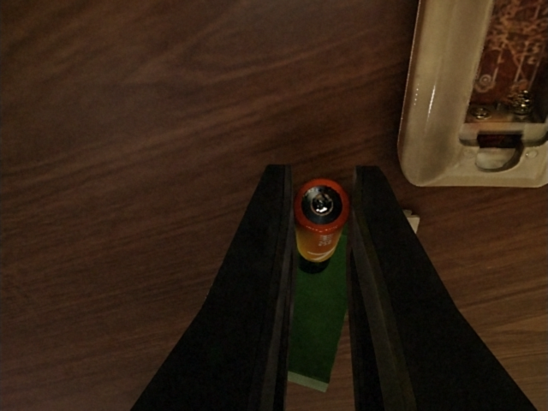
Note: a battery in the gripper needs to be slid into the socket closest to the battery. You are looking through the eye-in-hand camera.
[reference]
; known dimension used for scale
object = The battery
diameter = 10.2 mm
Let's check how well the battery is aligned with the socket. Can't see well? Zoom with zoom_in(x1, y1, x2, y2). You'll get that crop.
zoom_in(210, 140, 400, 330)
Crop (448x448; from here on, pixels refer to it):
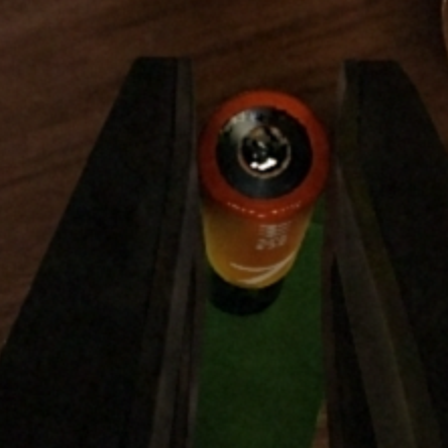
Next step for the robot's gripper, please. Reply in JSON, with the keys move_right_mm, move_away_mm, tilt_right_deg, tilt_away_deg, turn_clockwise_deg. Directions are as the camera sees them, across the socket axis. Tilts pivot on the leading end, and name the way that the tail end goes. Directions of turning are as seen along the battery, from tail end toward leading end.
{"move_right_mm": -1.0, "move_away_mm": 2.8, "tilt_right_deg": -1, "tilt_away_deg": 12, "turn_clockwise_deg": 0}
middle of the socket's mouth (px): (241, 274)
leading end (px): (251, 243)
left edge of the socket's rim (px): (198, 272)
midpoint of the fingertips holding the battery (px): (262, 112)
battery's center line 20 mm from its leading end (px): (256, 209)
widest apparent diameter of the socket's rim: 86 px
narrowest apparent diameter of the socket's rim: 81 px
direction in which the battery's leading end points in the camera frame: [0.06, 0.24, 0.97]
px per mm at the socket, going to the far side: 7.5
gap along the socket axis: 18.4 mm
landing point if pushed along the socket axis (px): (248, 295)
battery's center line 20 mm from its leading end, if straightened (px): (254, 168)
